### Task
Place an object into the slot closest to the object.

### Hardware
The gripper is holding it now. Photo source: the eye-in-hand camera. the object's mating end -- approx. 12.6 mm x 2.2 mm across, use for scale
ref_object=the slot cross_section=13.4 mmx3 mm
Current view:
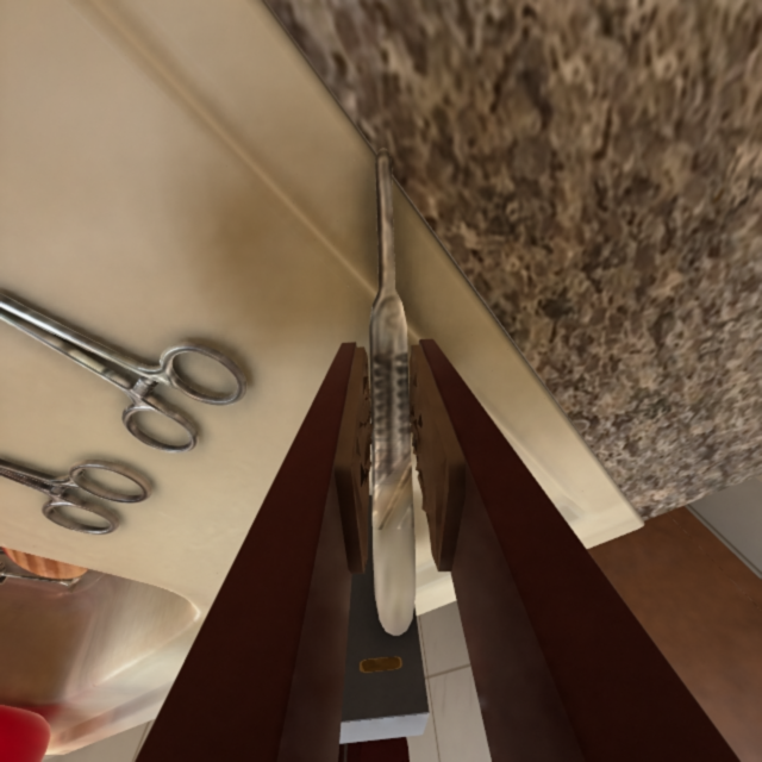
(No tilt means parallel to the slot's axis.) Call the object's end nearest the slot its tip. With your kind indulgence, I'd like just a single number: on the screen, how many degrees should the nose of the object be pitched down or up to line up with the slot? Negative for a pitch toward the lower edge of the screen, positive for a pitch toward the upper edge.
+21°
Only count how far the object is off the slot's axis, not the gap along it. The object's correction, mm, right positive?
-5.9 mm
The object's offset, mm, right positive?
5.9 mm
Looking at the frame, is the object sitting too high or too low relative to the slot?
Too high
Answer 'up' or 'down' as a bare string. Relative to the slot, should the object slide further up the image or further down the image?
down
